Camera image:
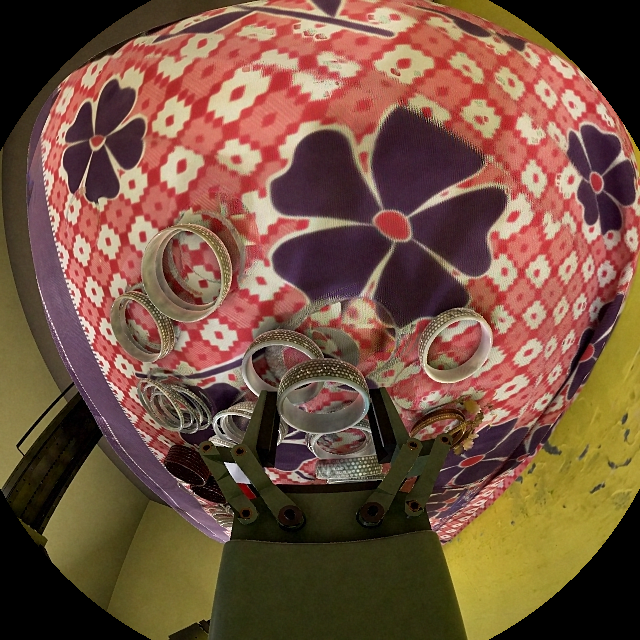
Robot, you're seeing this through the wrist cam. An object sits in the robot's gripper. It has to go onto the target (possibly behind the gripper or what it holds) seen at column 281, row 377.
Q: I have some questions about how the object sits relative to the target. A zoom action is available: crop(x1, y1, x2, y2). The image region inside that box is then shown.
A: crop(150, 230, 450, 530)
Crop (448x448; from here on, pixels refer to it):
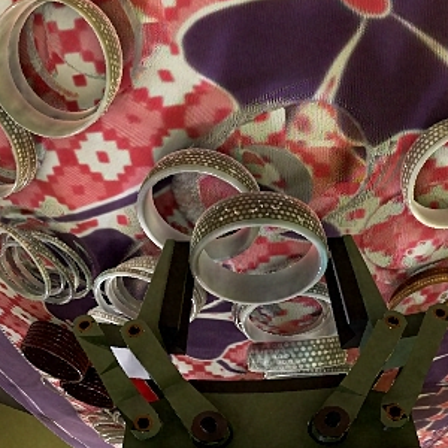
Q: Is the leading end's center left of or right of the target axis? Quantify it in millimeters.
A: right, 32 mm
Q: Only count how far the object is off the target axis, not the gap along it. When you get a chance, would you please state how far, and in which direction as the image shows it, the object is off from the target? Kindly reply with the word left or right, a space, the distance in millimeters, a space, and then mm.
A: right 32 mm
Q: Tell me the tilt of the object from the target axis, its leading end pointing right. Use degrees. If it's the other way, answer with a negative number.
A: -5
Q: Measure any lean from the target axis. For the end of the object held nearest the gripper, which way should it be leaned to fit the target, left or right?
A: left
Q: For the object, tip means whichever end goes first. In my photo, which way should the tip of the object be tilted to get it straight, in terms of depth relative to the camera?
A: Away from the camera
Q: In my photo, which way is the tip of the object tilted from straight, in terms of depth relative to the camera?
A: Toward the camera
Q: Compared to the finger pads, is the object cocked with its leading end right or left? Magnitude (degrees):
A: 0 deg
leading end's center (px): (257, 239)
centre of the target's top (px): (196, 219)
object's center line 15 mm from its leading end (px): (258, 262)
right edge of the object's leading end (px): (320, 243)
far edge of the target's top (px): (193, 263)
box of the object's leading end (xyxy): [193, 189, 321, 277]
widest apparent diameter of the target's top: 126 px
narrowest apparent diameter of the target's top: 95 px
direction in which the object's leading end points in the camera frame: [-0.02, -0.52, 0.85]
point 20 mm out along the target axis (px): (189, 246)
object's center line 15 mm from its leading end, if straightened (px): (256, 260)
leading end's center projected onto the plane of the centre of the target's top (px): (258, 231)
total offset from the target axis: 32 mm
